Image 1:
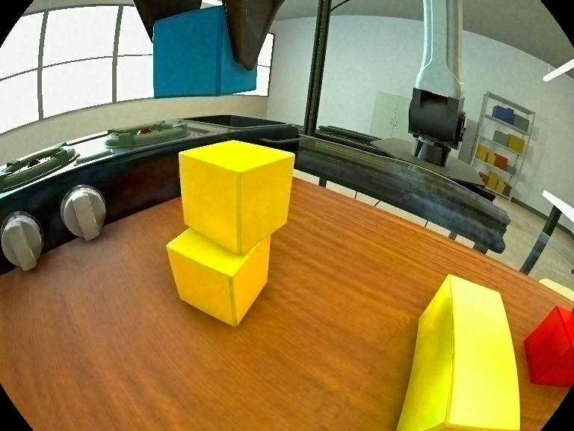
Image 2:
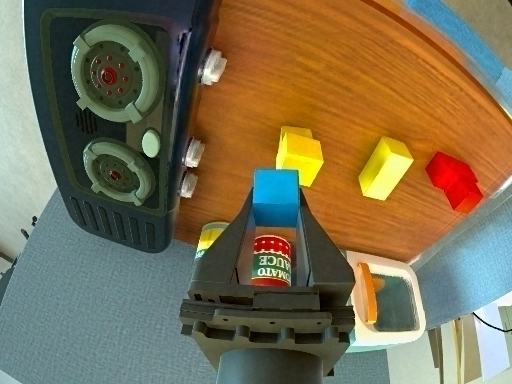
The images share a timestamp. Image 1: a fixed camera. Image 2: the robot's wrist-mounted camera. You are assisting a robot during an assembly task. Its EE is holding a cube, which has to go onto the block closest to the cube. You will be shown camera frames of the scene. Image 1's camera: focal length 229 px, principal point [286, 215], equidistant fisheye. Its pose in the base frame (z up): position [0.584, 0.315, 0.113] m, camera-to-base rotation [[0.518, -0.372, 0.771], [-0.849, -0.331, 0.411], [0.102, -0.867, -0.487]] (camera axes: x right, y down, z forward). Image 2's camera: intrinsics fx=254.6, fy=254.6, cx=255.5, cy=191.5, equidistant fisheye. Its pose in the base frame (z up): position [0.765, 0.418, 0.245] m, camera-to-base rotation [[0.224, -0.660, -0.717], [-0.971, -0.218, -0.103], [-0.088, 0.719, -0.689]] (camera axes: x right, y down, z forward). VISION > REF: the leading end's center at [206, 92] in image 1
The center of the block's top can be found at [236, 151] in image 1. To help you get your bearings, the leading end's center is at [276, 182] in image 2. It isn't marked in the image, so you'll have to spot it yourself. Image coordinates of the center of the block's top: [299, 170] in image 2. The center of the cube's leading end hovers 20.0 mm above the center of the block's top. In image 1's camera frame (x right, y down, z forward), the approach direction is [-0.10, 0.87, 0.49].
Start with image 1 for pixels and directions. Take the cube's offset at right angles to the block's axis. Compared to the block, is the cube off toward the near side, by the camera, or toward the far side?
Toward the far side, 14.2 mm.
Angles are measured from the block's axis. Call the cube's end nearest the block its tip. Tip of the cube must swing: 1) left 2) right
1
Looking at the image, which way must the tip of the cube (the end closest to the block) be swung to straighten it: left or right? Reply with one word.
left
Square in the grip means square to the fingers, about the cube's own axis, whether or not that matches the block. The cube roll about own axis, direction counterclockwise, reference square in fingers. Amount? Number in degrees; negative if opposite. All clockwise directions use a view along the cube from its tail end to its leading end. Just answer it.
-1
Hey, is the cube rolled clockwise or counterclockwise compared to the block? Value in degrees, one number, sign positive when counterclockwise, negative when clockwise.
15
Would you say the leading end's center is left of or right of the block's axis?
left
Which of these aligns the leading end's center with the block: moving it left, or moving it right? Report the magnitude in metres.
0.0116 m right
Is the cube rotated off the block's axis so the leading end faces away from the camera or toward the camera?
away
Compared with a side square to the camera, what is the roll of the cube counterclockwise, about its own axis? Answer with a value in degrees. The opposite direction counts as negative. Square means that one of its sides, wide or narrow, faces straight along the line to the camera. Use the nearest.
-35
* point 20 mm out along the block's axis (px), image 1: [239, 92]
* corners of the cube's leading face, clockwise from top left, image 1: [152, 99], [198, 90], [257, 90], [218, 97]
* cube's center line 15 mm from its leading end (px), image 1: [206, 54]
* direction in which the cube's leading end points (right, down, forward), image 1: [-0.08, 0.82, 0.57]
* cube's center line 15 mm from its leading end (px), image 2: [276, 198]
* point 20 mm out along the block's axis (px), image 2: [300, 188]
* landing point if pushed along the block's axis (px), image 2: [277, 164]
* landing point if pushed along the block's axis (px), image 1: [205, 143]
